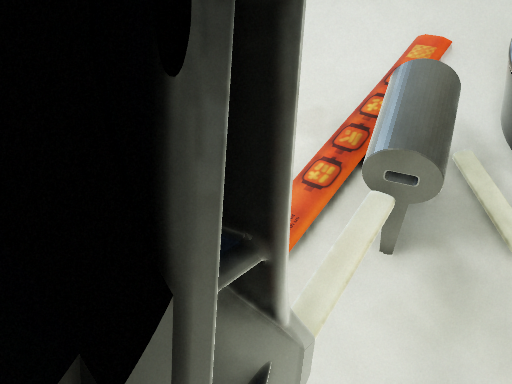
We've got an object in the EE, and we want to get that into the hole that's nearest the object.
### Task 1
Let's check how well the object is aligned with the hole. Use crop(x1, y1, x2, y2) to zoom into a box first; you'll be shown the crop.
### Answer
crop(300, 120, 440, 260)
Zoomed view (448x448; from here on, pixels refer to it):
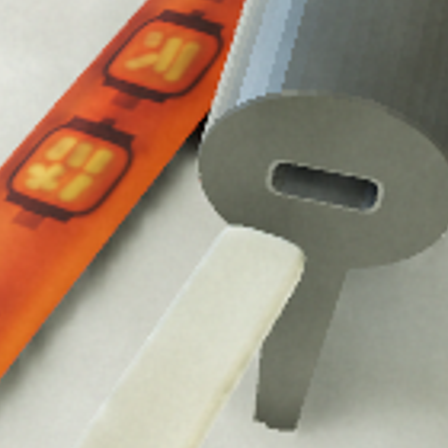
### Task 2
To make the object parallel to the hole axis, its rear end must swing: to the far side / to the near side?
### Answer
far side
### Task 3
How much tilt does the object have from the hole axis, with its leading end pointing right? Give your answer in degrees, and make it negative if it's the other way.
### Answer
11
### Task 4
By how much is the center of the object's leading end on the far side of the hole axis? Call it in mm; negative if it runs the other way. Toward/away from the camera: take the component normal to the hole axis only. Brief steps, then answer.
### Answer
Leading end at (268, 242), hole at (324, 186)
Gap along the axis ≈ 8.0 mm
Pushed straight in, it lands at (283, 186)
Its miss has a component of 9.5 px to the far side
Scale that way ≈ 6.14 px/mm
Offset = 9.5 / 6.14 = 1.5 mm
=> 1.5
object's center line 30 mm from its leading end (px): (152, 424)
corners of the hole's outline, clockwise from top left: (275, 160), (380, 181), (372, 212), (269, 191)
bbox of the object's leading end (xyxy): [226, 215, 311, 268]
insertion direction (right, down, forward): [0.35, -0.75, 0.56]
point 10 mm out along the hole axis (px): (306, 257)
